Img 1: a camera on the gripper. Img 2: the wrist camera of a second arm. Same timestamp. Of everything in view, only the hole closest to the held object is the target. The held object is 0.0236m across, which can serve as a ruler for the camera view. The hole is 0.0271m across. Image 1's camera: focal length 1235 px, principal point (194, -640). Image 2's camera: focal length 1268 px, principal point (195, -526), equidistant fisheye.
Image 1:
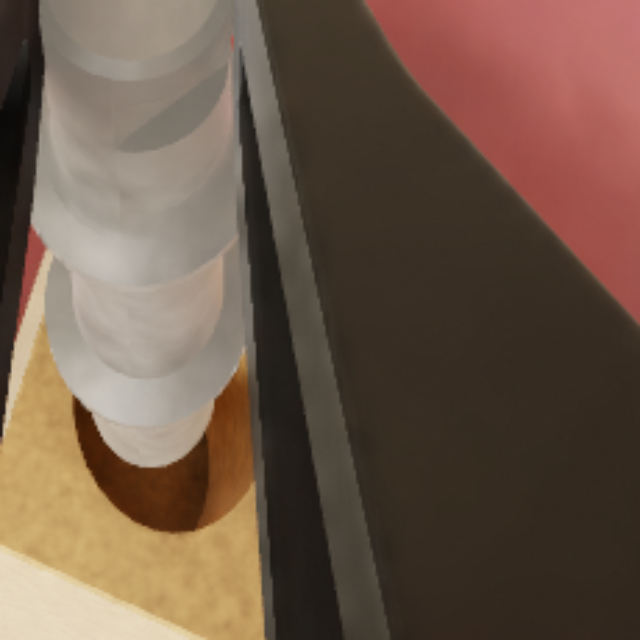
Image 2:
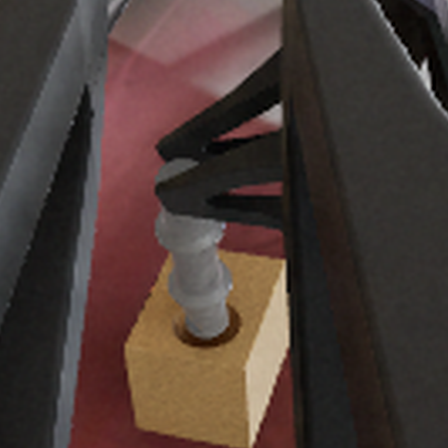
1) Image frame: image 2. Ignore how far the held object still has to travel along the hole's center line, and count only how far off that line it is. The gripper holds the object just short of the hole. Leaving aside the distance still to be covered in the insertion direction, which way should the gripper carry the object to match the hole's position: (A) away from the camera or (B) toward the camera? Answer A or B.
A
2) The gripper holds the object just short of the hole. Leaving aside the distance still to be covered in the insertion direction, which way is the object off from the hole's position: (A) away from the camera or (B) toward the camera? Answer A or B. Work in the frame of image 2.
B
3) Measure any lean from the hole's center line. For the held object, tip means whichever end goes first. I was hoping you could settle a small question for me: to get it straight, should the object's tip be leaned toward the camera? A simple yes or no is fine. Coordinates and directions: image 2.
Yes
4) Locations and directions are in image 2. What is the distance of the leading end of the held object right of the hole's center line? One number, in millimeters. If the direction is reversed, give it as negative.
0.4
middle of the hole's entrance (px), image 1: (173, 394)
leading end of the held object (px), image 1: (153, 387)
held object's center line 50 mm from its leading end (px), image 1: (146, 236)
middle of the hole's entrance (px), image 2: (206, 323)
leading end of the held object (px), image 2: (207, 321)
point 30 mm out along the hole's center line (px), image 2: (201, 274)
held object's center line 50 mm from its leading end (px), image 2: (195, 259)
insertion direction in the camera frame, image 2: [0.06, 0.98, 0.18]
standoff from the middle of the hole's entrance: 5.7 mm
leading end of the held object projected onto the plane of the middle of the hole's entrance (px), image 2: (208, 330)
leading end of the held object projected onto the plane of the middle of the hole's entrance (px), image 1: (143, 399)
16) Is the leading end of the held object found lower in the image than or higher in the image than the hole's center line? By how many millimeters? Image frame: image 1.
lower, 0.7 mm
